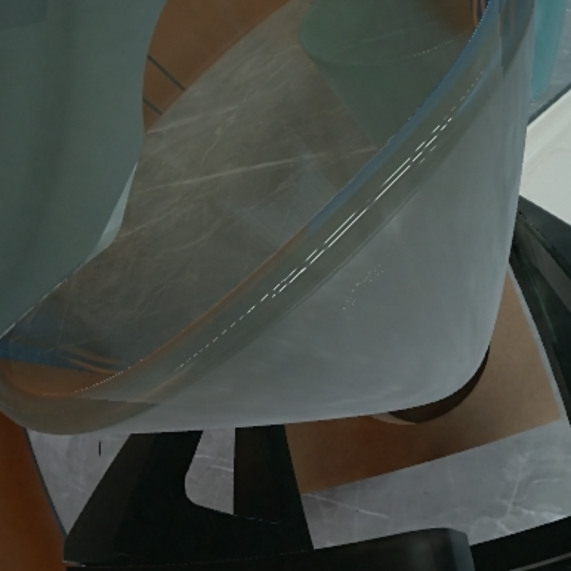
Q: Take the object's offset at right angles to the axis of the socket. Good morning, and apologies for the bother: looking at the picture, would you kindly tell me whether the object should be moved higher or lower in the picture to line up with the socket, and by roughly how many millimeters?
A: Lower, by 2.5 mm

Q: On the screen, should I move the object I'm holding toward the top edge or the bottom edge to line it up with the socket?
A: bottom

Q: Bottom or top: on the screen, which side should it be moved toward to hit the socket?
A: bottom

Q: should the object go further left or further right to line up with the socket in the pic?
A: further left

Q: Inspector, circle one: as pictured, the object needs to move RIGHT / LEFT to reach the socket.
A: Left
